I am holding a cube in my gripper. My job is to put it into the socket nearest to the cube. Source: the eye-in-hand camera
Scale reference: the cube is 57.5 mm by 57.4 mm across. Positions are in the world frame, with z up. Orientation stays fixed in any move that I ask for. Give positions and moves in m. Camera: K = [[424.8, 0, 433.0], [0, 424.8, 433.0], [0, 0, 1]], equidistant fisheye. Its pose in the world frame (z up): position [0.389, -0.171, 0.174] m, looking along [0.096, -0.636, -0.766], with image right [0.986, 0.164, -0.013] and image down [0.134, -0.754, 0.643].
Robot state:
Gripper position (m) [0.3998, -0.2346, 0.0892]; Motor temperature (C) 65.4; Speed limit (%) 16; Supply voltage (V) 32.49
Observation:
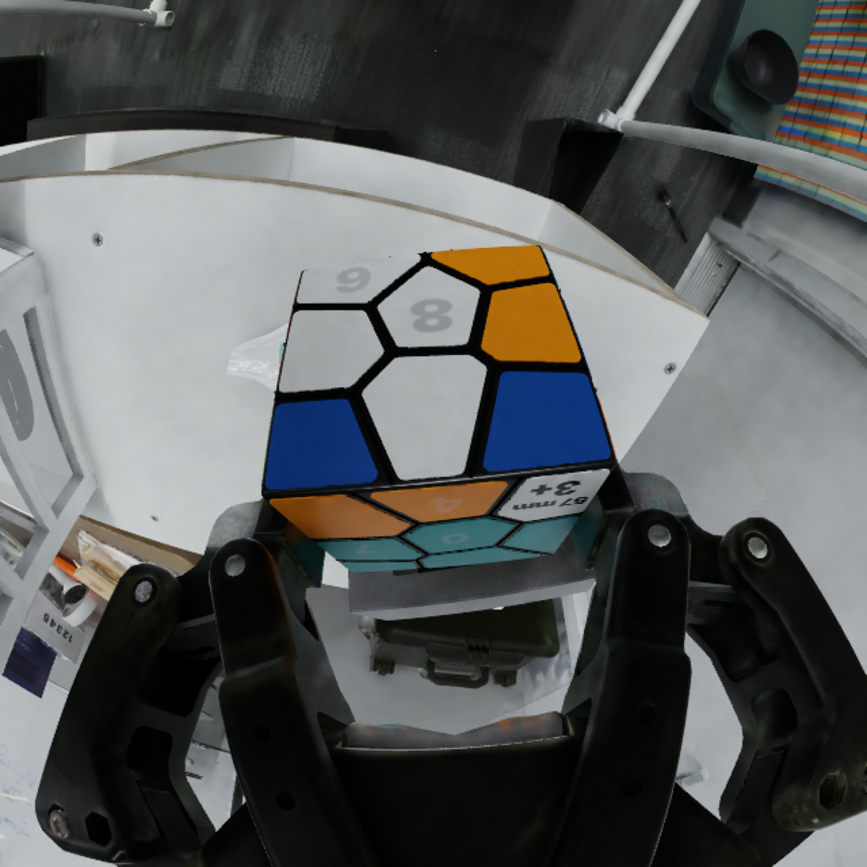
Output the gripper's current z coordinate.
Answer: 0.0892 m
